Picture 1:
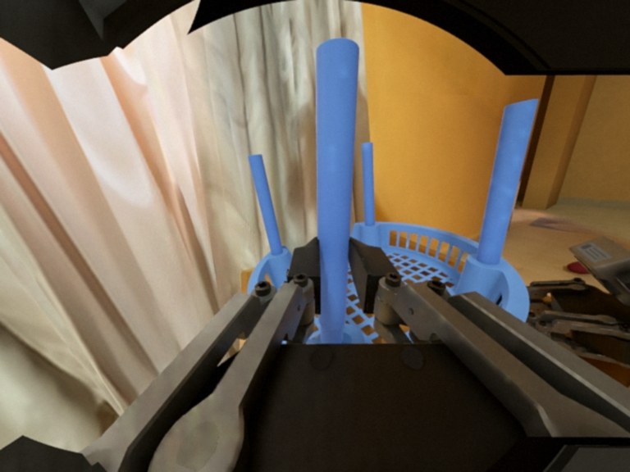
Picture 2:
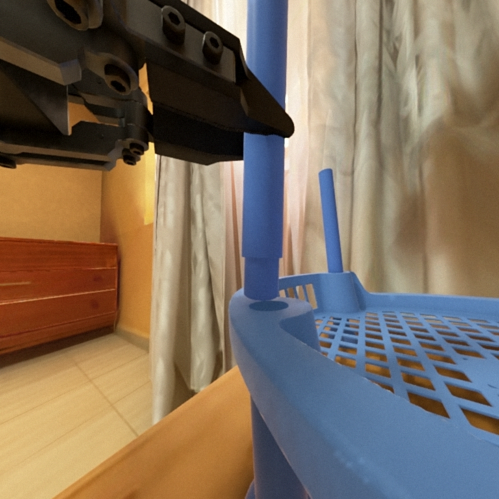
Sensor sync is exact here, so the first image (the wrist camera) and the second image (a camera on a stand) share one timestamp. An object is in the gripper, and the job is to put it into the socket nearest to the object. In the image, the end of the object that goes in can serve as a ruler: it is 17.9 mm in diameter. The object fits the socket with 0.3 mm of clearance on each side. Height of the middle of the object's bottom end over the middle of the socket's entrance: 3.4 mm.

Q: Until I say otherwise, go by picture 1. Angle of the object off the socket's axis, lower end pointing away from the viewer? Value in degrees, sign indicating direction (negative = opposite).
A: -1

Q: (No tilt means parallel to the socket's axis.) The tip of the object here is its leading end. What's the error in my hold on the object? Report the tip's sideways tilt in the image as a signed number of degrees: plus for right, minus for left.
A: -7°

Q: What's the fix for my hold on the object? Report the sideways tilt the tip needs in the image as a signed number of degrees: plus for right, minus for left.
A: 7°

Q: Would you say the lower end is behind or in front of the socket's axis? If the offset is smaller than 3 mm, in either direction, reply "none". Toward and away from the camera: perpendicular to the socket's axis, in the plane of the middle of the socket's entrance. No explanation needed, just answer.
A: none

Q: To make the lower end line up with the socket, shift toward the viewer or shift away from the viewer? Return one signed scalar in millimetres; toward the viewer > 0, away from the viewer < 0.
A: 1
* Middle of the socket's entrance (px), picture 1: (340, 341)
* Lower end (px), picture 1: (331, 338)
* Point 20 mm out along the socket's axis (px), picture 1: (338, 322)
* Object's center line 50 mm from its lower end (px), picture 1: (332, 286)
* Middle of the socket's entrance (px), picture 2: (268, 305)
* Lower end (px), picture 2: (260, 295)
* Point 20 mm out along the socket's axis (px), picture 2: (265, 263)
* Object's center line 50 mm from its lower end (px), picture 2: (263, 199)
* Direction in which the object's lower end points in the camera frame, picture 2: [-0.02, 1.00, 0.00]
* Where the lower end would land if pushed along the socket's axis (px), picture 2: (261, 302)
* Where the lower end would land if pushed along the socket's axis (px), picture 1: (331, 341)

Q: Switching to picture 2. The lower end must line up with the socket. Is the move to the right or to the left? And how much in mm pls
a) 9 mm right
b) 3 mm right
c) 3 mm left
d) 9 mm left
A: b
